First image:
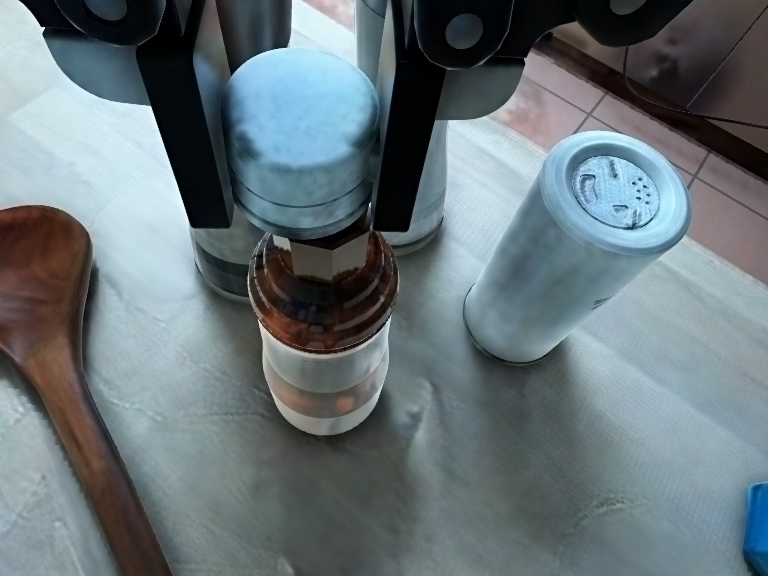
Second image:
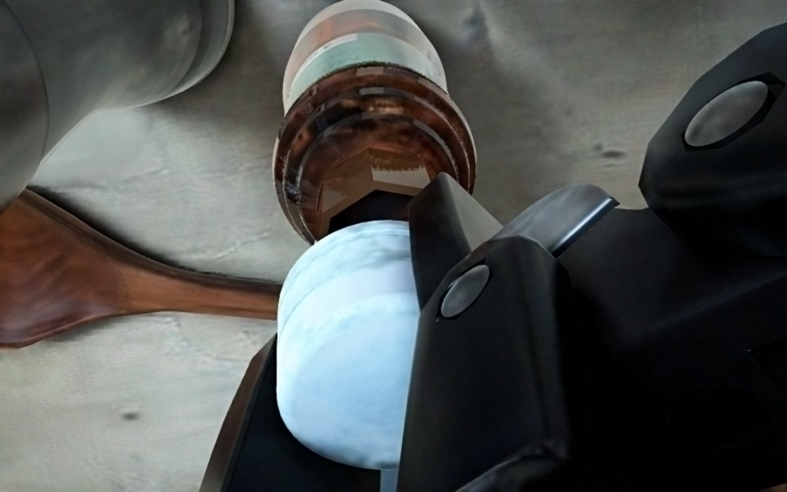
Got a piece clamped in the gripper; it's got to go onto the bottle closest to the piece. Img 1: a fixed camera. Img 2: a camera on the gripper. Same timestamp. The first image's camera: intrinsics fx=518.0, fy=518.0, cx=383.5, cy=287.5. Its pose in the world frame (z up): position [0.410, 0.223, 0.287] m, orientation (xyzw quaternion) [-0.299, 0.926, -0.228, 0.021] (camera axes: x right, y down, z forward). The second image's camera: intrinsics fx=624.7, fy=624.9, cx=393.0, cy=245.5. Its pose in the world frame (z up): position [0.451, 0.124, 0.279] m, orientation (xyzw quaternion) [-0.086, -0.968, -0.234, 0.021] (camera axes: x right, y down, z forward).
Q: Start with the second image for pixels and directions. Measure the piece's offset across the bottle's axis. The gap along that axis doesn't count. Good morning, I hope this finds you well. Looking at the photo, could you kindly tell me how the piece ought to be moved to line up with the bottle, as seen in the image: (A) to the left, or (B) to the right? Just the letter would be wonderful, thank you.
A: B
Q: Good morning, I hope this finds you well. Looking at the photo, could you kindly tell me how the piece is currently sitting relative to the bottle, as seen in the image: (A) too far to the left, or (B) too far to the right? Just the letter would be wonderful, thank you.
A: A
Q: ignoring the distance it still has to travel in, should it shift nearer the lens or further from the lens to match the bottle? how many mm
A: nearer the lens, 3.5 mm
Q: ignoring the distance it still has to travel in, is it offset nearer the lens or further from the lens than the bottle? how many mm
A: further from the lens, 3.5 mm
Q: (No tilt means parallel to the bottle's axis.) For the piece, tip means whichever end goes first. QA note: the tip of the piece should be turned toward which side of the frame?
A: Right
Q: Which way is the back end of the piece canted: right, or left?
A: It's canted right.
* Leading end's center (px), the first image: (303, 176)
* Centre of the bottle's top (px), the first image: (323, 203)
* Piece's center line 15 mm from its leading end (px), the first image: (301, 126)
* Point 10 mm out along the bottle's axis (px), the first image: (323, 175)
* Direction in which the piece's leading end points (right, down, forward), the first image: [-0.11, 0.40, 0.91]
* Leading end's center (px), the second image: (381, 308)
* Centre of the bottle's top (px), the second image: (388, 251)
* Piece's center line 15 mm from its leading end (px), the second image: (394, 374)
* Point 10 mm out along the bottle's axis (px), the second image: (393, 283)
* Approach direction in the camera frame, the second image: [-0.08, -0.45, 0.89]
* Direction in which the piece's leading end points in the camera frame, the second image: [-0.12, -0.46, 0.88]
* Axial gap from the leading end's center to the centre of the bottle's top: 11.0 mm
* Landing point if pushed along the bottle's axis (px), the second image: (377, 272)
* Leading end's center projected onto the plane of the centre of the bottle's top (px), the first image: (305, 207)
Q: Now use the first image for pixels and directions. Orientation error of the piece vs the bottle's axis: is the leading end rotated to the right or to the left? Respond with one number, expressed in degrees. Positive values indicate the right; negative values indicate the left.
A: -1
